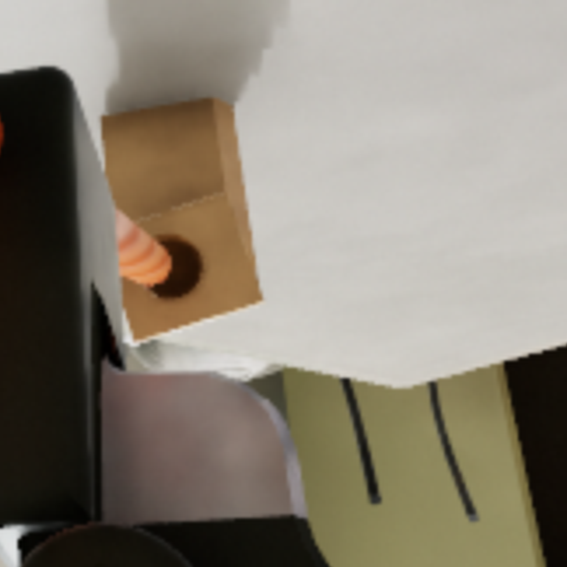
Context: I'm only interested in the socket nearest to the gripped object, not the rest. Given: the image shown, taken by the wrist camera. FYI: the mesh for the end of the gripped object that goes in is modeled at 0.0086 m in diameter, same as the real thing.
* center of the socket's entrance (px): (168, 266)
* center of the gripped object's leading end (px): (149, 263)
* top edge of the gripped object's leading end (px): (149, 242)
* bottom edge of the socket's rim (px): (169, 299)
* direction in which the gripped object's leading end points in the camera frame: [0.24, 0.10, 0.97]
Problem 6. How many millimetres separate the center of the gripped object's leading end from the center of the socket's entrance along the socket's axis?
Unclear from nearly end-on: probably 0 to 13 mm. A look from the side would help.
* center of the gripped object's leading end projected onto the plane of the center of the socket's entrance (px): (150, 264)
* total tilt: 1°
